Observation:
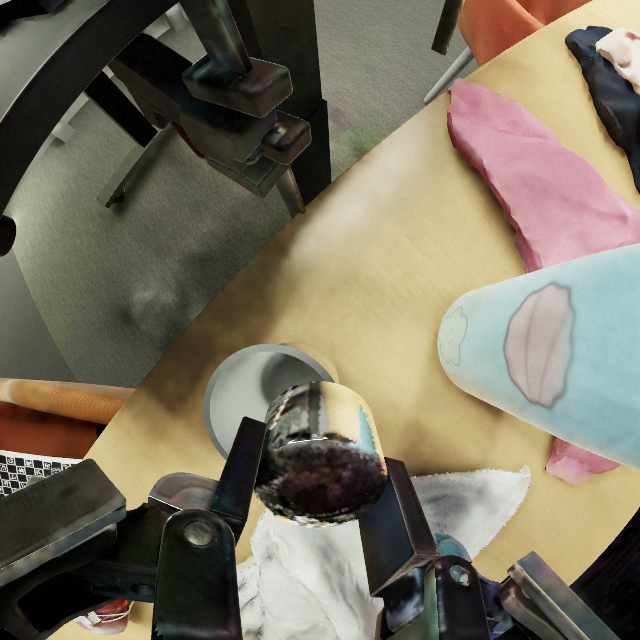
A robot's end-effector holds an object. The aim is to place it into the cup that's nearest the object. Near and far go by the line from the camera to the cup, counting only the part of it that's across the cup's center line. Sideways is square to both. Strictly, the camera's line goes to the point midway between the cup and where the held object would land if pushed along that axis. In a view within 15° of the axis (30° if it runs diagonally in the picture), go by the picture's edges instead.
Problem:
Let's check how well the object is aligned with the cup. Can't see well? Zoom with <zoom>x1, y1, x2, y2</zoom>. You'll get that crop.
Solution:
<zoom>90, 180, 480, 570</zoom>
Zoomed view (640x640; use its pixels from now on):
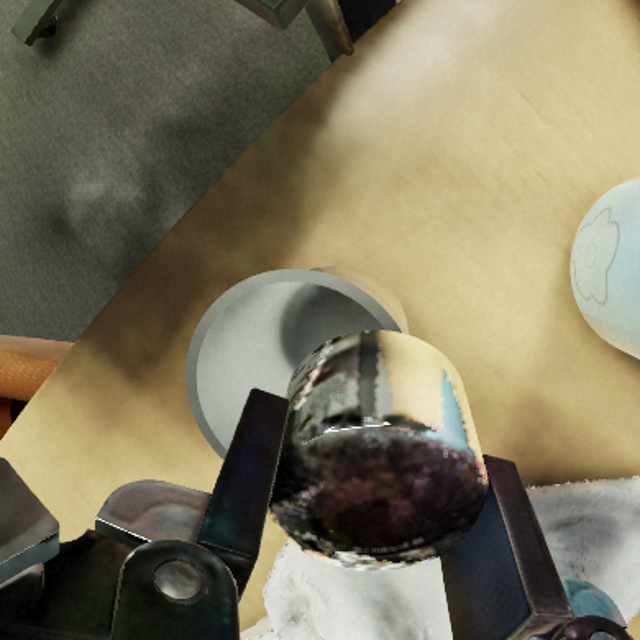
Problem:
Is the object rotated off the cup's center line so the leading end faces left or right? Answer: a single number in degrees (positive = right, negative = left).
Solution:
-10
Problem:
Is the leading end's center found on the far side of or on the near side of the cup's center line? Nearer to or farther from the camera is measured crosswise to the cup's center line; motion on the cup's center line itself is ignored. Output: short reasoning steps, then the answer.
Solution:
Leading end at [375, 407], cup at [297, 388]
Gap along the axis ≈ 14.0 mm
Pushed straight in, it lands at [379, 389]
Its miss has a component of 35.4 px to the near side
Scale that way ≈ 3.96 px/mm
Offset = 35.4 / 3.96 = 8.9 mm
So: Near side
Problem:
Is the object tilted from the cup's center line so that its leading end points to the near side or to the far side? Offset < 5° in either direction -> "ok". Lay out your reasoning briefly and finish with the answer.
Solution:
Leading end at [375, 407]
30 mm back along its center line: [374, 509]
If it were straight, that would be at [363, 464]
The difference has a component of 40.0 px to the far side
At about 5.52 px/mm, that's 40.0 / 5.52 = 7.2 mm
Its rear end leans asin(7.2 / 30) = 14° that way, so its leading end points to the near side
So: Near side
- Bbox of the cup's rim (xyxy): [198, 281, 405, 483]
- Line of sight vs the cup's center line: 20°
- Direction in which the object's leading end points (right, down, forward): [0.00, -0.27, 0.96]
